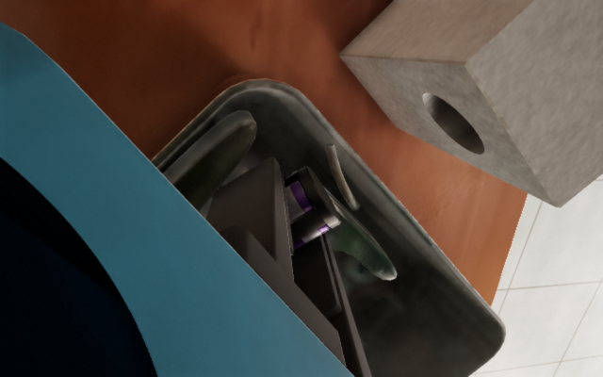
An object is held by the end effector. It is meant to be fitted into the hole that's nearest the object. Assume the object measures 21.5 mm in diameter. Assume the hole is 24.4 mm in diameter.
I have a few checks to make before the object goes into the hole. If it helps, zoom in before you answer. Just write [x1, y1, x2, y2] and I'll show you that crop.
[240, 0, 570, 330]
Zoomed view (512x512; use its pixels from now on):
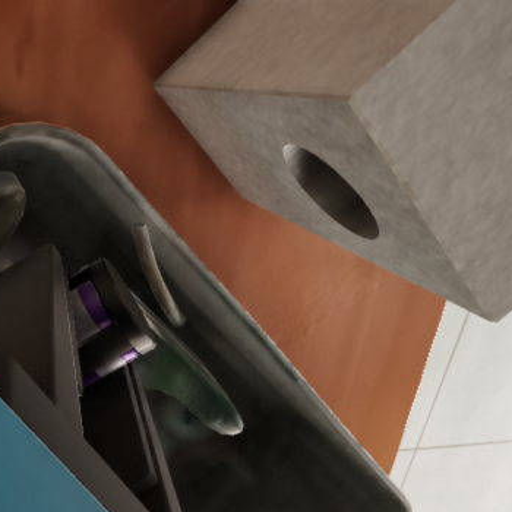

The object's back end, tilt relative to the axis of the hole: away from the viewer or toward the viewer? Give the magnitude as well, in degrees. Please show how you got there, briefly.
Leading end at [130, 300]
10 mm back along its center line: [89, 325]
If it were straight, that would be at [95, 332]
The difference has a component of 0.0 px toward the viewer
At about 0.88 px/mm, that's 0.0 / 0.88 = 0.0 mm
Its back end leans asin(0.0 / 10) = 0° that way
Answer: 0 degrees

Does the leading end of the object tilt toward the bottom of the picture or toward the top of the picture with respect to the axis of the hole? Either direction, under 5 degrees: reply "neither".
Down

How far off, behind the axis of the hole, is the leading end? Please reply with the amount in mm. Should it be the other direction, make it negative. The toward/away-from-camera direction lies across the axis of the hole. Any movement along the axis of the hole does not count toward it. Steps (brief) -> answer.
Leading end at [130, 300], hole at [328, 192]
Gap along the axis ≈ 42.4 mm
Pushed straight in, it lands at [288, 156]
Its miss has a component of 3.4 px away from the viewer
Scale that way ≈ 1.46 px/mm
Offset = 3.4 / 1.46 = 2.3 mm
Answer: 2.3
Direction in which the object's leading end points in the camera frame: [0.85, -0.51, -0.15]
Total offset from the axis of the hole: 10.6 mm
